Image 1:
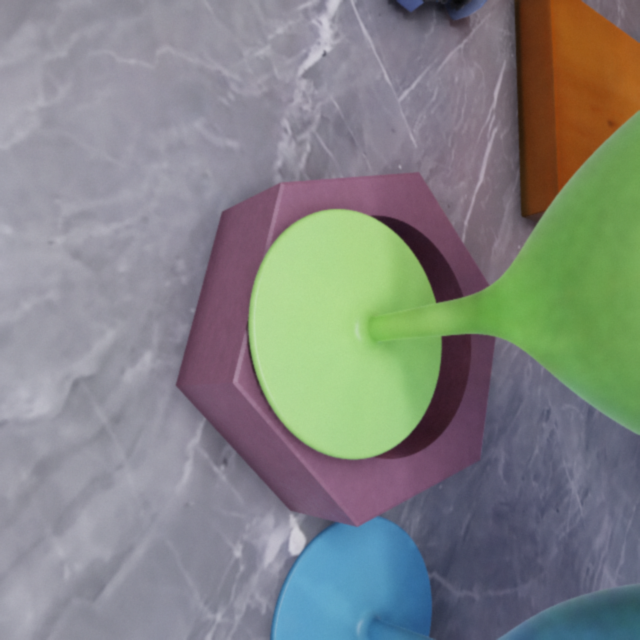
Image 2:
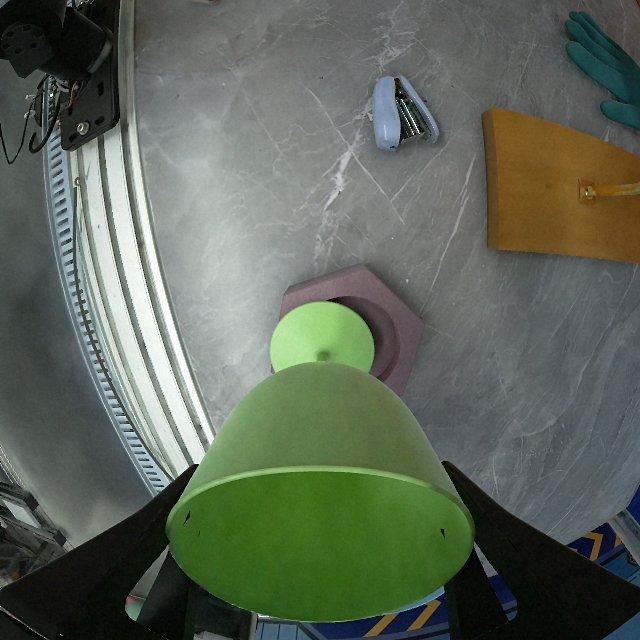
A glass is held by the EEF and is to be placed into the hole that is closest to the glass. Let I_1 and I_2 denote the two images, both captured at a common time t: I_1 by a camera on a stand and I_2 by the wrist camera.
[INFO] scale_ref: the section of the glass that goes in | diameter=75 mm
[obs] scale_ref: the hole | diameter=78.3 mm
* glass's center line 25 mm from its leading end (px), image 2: [321, 366]
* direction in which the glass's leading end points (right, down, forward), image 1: [-0.61, 0.11, 0.78]
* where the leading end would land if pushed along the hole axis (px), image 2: [322, 351]
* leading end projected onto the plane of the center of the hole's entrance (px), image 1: [348, 332]
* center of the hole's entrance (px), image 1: [392, 335]
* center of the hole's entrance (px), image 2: [347, 349]
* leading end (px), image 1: [354, 332]
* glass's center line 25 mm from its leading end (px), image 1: [414, 323]

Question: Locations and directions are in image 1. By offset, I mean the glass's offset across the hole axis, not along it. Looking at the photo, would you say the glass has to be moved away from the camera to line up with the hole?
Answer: Yes
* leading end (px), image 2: [321, 352]
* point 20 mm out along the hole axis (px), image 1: [438, 329]

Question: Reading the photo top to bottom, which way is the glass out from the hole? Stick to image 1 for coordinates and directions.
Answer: Toward the top

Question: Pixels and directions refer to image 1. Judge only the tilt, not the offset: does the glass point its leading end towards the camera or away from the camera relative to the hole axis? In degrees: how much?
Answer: 0.7° towards
